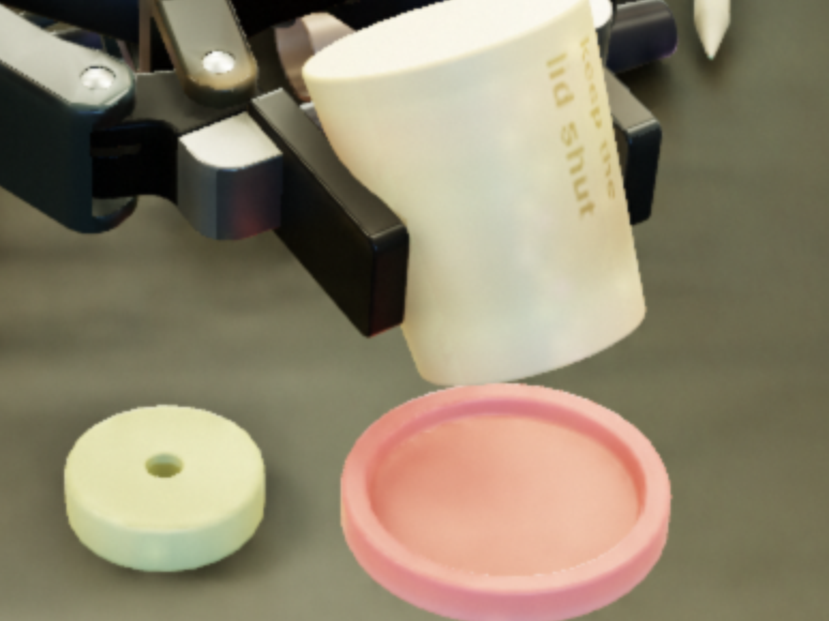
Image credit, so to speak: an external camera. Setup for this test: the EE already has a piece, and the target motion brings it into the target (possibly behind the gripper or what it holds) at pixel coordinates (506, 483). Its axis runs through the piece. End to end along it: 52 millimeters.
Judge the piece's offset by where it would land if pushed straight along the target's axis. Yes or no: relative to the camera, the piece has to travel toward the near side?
Yes
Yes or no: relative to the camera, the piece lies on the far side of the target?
Yes
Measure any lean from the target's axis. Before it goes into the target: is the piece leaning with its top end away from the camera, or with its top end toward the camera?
away
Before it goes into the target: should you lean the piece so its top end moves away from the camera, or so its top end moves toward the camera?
toward
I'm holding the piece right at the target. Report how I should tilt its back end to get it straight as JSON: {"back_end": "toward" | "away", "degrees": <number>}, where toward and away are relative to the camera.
{"back_end": "toward", "degrees": 20}
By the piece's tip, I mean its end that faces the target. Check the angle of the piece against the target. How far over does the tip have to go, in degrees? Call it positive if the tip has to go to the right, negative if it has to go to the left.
-18°
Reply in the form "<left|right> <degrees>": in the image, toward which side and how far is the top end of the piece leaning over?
left 18
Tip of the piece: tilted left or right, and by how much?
Right by 18°
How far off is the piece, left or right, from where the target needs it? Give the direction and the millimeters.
3.1 mm right
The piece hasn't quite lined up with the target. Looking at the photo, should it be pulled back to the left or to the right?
It should be pulled back to the left.
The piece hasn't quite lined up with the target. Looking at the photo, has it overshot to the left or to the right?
It has overshot to the right.
